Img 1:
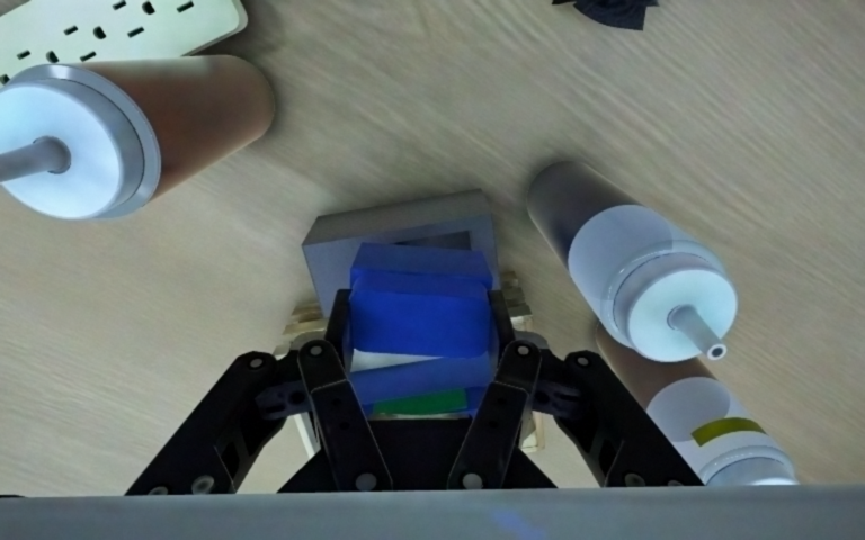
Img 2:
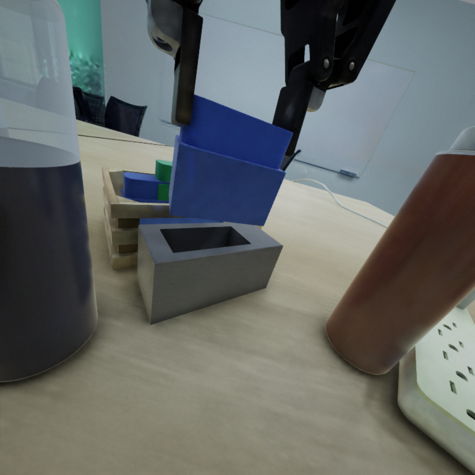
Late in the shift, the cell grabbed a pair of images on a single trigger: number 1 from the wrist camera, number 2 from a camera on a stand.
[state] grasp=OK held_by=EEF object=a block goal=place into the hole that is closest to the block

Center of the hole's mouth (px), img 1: x=420, y=264
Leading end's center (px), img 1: x=420, y=274
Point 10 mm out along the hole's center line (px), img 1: x=420, y=272
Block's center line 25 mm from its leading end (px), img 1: x=420, y=293
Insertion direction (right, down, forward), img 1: [-0.03, -0.43, 0.90]
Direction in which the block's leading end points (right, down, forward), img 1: [-0.02, -0.35, 0.94]
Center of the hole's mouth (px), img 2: x=208, y=236
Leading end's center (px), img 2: x=216, y=210
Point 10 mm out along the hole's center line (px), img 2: x=210, y=225
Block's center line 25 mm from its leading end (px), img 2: x=226, y=174
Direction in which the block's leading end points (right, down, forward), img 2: [-0.29, 0.82, 0.49]
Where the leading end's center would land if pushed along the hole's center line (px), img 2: x=210, y=240
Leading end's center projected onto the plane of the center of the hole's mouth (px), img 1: x=419, y=256
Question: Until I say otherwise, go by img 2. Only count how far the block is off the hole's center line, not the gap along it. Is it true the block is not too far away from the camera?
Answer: Yes
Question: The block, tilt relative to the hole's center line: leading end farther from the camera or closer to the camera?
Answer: Farther
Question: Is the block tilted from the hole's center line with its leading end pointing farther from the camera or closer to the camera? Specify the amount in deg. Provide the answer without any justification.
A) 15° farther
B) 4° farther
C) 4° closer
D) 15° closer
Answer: B
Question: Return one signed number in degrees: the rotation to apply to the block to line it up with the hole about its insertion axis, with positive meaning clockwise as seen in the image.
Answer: -15
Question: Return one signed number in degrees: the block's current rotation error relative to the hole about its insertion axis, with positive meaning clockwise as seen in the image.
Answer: 15
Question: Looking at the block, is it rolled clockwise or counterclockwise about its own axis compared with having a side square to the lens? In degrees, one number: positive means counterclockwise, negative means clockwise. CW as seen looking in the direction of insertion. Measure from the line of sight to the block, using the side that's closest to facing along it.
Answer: 19
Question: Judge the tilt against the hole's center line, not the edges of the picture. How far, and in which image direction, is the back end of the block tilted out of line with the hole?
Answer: 3° to the right
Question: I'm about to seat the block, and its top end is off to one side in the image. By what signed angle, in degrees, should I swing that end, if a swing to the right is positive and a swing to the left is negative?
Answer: -3°
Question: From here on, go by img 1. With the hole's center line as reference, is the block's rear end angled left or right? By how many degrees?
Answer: 1° left
